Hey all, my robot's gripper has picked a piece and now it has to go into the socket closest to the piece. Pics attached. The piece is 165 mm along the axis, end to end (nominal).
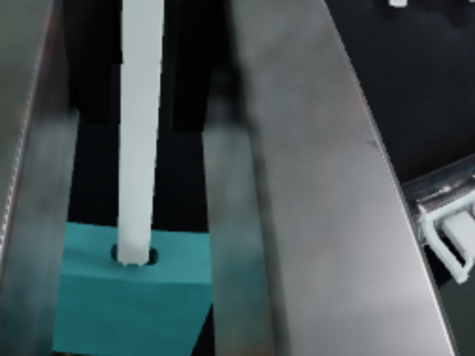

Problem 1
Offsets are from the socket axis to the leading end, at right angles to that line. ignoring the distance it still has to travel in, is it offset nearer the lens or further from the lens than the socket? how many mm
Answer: nearer the lens, 3.9 mm
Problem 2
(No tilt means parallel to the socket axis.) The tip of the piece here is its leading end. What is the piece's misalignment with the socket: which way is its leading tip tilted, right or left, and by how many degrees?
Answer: Right, 7 degrees
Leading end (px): [132, 265]
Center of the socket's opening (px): [134, 254]
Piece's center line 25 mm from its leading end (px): [133, 189]
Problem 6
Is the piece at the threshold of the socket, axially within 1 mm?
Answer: Yes
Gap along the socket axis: 0.0007 m
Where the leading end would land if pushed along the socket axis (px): [132, 266]
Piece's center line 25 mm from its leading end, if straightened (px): [148, 191]
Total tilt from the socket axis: 7 deg
